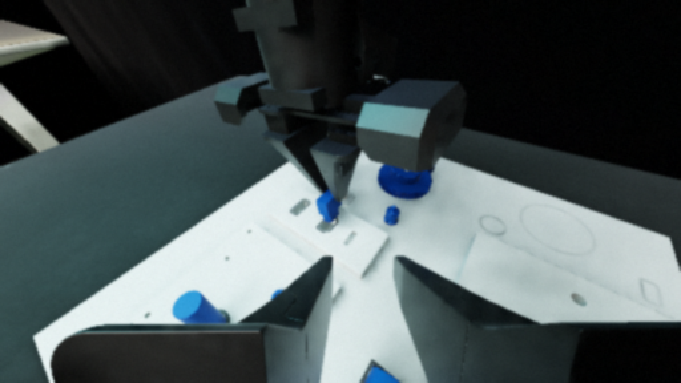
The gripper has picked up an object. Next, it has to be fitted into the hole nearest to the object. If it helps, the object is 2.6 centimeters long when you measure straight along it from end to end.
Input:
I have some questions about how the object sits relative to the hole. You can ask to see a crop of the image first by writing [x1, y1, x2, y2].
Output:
[290, 150, 430, 290]
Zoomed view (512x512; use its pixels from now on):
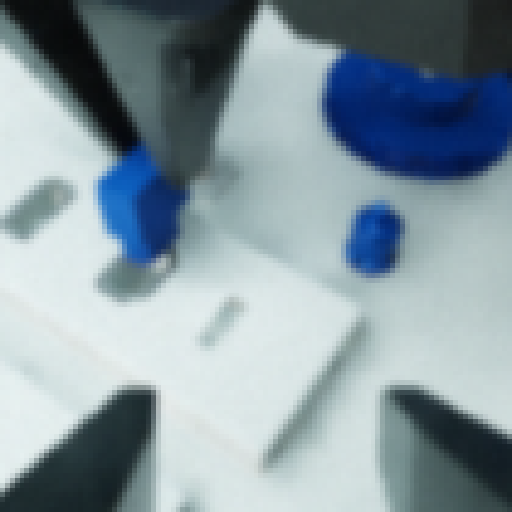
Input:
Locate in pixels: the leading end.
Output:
(155, 245)
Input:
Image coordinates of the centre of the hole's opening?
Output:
(140, 268)
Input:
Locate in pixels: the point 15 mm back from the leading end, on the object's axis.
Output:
(146, 201)
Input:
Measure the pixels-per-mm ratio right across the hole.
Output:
3.8
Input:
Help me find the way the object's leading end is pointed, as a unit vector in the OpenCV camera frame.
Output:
[0.14, 0.80, 0.58]
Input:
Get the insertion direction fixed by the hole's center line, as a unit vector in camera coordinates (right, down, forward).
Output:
[0.01, 0.72, 0.70]
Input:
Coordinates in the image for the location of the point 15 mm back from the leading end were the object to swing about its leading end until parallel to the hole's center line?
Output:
(153, 207)
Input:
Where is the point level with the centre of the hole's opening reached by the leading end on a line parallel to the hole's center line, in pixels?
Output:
(156, 255)
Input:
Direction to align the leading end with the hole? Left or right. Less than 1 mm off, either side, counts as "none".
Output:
Left
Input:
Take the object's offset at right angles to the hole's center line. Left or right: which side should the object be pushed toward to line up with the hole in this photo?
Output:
left
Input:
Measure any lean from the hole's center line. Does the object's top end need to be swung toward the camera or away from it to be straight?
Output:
The top end needs to be swung toward the camera.
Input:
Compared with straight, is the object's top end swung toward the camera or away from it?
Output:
The top end is swung away from the camera.
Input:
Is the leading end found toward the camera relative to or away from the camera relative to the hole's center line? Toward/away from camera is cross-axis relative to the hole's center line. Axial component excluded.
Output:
Away
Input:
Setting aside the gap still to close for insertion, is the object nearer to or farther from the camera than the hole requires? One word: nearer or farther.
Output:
farther
